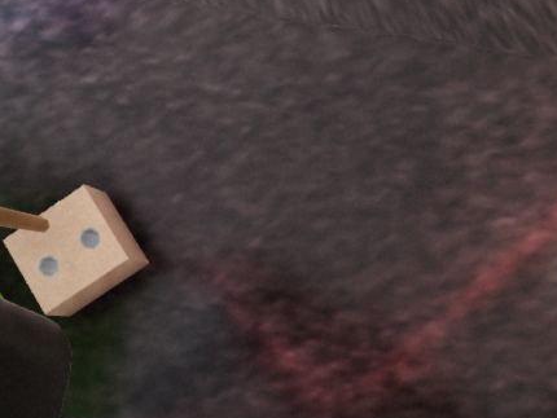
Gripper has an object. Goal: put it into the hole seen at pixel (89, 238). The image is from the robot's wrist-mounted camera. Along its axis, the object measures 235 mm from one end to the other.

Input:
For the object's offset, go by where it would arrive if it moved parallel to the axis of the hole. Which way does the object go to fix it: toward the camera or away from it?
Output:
Toward the camera, 8.4 mm.
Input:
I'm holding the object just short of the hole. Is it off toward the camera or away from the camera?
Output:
It's off away from the camera.
